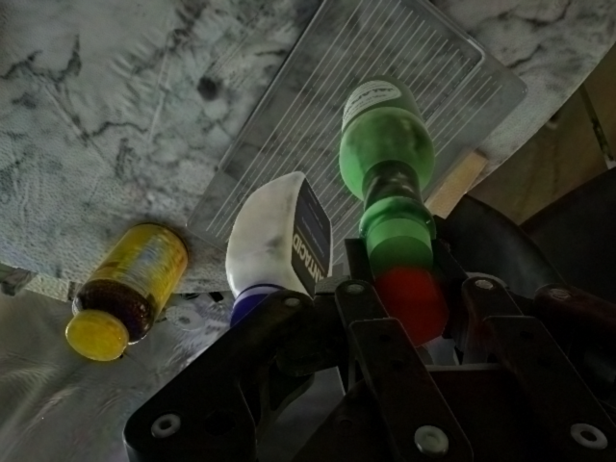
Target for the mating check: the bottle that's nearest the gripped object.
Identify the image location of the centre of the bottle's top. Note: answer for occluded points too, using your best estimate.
[400, 262]
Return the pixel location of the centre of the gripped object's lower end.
[403, 294]
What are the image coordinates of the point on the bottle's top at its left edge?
[368, 266]
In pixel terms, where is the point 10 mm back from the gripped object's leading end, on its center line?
[409, 316]
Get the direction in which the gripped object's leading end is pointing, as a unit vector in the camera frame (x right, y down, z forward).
[-0.02, -0.59, 0.81]
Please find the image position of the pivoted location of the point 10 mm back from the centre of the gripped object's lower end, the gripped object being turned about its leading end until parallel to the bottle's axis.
[406, 314]
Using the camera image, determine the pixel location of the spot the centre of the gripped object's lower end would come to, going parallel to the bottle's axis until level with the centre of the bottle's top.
[401, 278]
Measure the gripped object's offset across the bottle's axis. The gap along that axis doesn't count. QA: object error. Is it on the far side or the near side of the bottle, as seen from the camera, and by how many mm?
Far side, 7.0 mm
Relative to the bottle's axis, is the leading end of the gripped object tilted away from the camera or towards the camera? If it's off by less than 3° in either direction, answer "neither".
towards
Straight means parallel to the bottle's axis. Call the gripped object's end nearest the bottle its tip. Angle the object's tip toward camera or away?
away
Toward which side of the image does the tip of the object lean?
Left
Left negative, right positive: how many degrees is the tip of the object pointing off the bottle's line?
-5°
